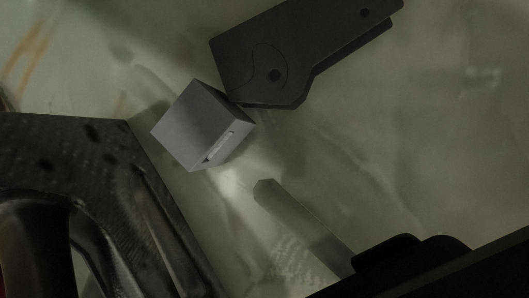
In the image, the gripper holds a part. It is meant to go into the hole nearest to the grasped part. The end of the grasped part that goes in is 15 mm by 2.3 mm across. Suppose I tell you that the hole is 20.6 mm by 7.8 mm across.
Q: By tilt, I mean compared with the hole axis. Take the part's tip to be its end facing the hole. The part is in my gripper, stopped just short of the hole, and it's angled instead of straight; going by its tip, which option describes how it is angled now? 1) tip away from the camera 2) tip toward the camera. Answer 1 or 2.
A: 2

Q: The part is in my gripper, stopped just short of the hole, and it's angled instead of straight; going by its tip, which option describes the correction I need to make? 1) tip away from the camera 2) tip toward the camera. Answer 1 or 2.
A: 1

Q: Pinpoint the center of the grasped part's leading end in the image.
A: (256, 182)

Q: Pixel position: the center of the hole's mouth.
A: (218, 147)

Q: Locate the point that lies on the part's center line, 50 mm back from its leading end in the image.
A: (328, 249)

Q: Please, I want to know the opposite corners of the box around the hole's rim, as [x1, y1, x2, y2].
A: [202, 132, 233, 162]

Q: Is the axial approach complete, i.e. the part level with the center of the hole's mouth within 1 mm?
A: No

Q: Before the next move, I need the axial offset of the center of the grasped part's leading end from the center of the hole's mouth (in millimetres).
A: 26 mm

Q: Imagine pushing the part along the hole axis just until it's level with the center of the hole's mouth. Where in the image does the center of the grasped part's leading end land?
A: (220, 147)

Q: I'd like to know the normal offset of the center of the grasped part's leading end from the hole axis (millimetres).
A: 3 mm
